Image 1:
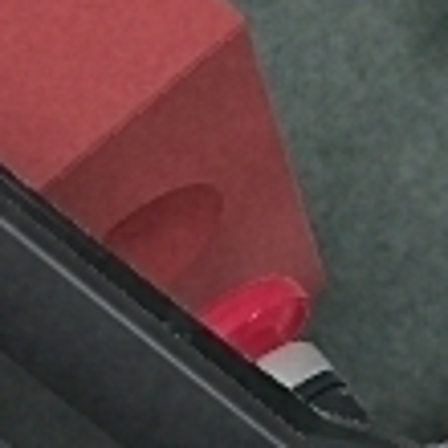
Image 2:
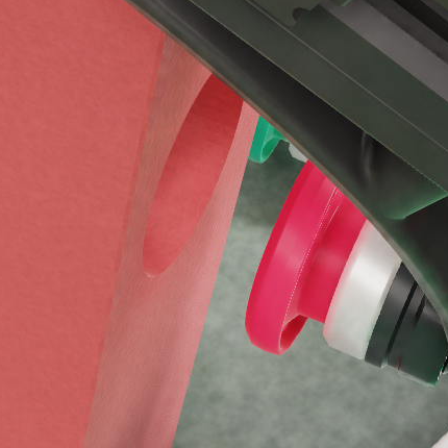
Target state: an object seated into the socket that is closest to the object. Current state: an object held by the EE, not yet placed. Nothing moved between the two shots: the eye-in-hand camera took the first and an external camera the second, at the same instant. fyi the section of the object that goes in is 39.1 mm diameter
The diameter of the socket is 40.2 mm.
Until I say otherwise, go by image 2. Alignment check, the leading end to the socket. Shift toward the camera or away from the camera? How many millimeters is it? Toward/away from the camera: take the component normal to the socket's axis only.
toward, 3.4 mm
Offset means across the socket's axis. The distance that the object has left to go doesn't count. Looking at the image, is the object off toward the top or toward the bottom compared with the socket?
It's off toward the bottom of the image.
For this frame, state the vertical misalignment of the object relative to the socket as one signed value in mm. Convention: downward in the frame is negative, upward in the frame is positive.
-4.7 mm
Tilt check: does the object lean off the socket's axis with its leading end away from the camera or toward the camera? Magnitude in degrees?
away, 1°
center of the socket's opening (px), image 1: [136, 264]
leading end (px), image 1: [200, 338]
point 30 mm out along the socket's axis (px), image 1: [241, 386]
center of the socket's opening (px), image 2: [196, 166]
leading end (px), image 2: [282, 230]
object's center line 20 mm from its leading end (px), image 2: [396, 277]
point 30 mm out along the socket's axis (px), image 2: [366, 233]
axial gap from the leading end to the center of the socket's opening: 16.8 mm
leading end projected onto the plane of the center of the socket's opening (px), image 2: [190, 193]
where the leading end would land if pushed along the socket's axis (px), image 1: [144, 272]
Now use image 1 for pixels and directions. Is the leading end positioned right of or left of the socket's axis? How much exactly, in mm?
right, 0.1 mm
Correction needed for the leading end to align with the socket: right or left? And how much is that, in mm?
left, 0.1 mm
